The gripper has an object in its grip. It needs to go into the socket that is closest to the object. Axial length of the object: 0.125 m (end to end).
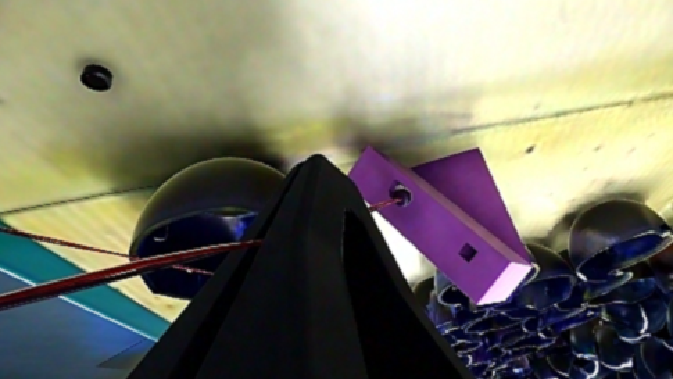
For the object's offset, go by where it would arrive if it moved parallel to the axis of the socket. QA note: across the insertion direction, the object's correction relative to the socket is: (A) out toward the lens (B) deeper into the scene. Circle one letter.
B
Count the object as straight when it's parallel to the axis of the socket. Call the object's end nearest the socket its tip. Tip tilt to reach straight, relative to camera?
17° toward the camera.
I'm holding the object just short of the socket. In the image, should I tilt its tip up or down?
Down
